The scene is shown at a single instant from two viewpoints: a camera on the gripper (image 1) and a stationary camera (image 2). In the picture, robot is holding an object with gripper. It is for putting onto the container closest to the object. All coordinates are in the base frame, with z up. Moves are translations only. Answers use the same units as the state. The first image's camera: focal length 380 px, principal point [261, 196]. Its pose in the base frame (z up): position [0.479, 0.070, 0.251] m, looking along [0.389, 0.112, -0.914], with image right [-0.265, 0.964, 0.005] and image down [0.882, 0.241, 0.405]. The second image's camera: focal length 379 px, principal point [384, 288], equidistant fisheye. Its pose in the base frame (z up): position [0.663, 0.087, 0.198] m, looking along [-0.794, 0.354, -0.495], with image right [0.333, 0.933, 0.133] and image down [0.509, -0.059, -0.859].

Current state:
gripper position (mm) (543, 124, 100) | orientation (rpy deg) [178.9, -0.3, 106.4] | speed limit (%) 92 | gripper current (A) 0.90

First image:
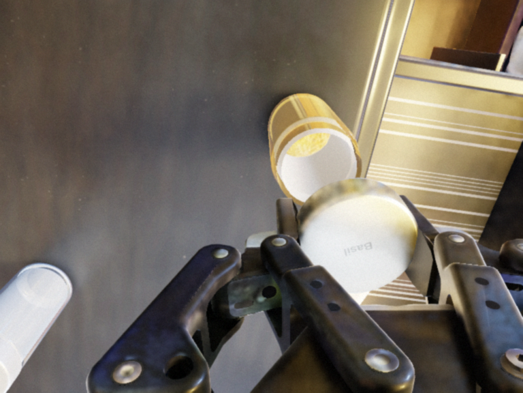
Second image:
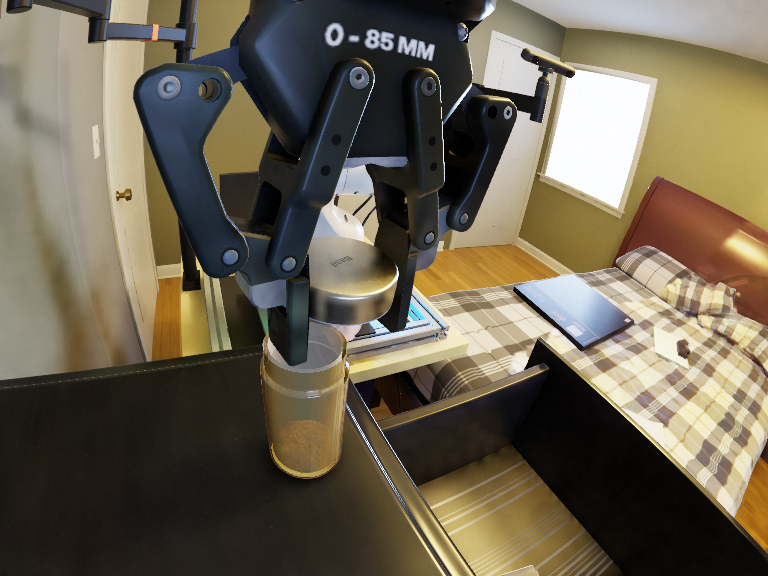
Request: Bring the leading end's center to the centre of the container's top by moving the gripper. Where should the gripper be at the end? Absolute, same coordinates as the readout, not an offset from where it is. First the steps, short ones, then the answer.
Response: Now at (543, 124, 100)
Move by (-9, -11, -45)
x: 543 - 9 = 534
y: 124 - 11 = 113
z: 100 - 45 = 55
So: (534, 113, 55)
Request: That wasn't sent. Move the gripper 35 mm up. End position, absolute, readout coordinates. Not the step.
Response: (543, 124, 135)
